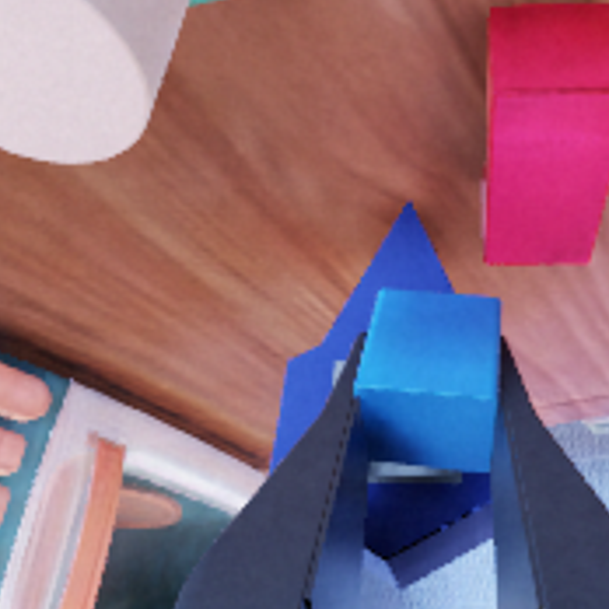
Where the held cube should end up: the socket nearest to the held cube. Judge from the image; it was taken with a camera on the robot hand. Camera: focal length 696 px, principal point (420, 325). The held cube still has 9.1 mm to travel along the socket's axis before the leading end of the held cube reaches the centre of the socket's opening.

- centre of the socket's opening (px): (394, 418)
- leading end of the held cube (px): (434, 416)
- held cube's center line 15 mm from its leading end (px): (433, 379)
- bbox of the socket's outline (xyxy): [329, 367, 455, 475]
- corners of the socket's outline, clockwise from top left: (341, 367), (455, 367), (453, 475), (329, 474)
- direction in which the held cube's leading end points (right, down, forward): [0.02, 0.68, 0.73]
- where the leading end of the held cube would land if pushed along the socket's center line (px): (436, 432)
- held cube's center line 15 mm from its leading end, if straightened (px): (429, 389)

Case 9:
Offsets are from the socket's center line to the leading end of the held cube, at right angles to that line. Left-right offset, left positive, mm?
-9.8 mm

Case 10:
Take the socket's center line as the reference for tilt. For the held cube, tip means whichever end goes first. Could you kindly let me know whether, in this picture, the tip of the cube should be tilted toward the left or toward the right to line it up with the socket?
The tip should be tilted toward the right.

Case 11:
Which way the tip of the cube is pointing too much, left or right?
It points too much to the left.

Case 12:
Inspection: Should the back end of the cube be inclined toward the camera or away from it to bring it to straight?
The back end should be inclined 9° toward the camera.

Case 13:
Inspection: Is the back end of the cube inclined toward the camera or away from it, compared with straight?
The back end is inclined 9° away from the camera.

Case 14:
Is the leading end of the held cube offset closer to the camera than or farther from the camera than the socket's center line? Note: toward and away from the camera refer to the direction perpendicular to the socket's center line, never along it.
closer

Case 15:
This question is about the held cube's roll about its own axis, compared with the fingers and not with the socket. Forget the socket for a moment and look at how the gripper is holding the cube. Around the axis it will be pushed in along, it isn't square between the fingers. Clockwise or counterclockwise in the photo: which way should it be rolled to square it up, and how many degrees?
counterclockwise, 6 degrees

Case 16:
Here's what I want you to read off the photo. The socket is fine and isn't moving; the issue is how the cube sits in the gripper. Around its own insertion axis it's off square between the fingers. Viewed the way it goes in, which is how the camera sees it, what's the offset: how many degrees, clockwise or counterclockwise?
6 degrees clockwise

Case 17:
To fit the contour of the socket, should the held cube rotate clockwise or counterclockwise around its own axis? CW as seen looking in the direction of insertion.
counterclockwise
